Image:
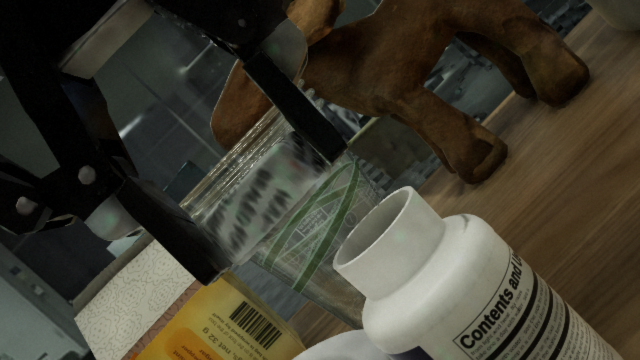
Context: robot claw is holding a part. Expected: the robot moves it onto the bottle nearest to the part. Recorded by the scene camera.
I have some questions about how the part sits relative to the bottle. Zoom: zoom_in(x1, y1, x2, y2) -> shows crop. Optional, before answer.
zoom_in(240, 80, 520, 360)
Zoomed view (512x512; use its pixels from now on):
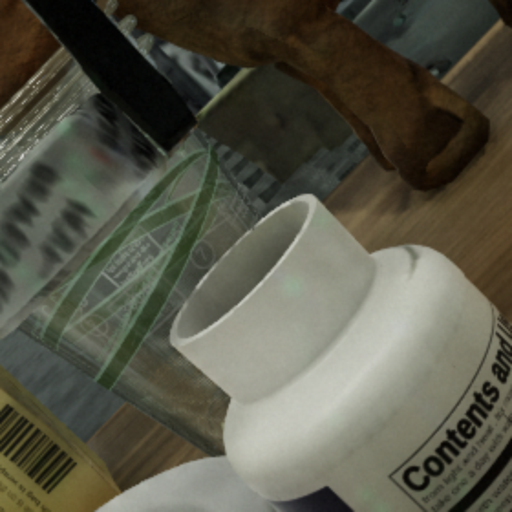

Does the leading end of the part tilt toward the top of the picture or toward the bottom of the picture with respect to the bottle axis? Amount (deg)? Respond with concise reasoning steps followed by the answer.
Leading end at (84, 253)
10 mm back along its center line: (39, 209)
If it were straight, that would be at (38, 210)
The difference has a component of 1.0 px toward the top of the picture
At about 6.41 px/mm, that's 1.0 / 6.41 = 0.2 mm
Its back end leans asin(0.2 / 10) = 1° that way, so its leading end points toward the bottom of the picture
Answer: 1 deg down

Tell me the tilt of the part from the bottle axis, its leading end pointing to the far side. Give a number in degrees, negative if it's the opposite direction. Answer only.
-5

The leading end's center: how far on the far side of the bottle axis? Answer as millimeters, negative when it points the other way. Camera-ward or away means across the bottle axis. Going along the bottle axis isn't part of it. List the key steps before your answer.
Leading end at (84, 253), bottle at (240, 267)
Gap along the axis ≈ 17.5 mm
Pushed straight on, it lands at (164, 328)
Its miss has a component of 13.7 px to the far side
Scale that way ≈ 1.45 px/mm
Offset = 13.7 / 1.45 = 9.4 mm
Answer: 9.4

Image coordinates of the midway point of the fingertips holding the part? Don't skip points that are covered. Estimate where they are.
(86, 256)

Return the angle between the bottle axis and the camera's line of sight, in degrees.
77
